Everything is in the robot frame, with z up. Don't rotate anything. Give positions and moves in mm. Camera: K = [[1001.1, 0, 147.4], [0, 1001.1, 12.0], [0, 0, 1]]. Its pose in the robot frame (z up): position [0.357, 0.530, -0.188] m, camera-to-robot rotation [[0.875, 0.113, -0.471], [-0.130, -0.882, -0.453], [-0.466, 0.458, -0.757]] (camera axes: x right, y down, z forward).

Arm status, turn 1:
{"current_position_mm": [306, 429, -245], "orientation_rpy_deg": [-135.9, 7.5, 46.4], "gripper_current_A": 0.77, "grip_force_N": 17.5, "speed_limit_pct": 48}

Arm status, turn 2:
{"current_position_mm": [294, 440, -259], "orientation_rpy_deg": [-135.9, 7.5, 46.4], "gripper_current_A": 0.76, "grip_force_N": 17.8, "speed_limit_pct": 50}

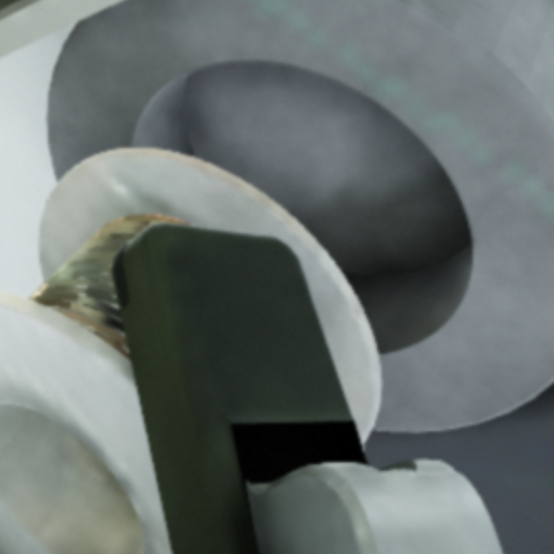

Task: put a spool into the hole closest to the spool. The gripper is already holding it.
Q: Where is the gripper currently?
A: [294, 440, -259]

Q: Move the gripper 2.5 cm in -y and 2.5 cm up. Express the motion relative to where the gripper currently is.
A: [0, -25, 25]

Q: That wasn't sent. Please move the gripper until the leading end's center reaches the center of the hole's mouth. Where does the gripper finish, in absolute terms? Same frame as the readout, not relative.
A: [299, 442, -279]

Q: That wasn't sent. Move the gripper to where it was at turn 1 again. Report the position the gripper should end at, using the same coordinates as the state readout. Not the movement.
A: [306, 429, -245]

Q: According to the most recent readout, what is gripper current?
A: 0.76 A
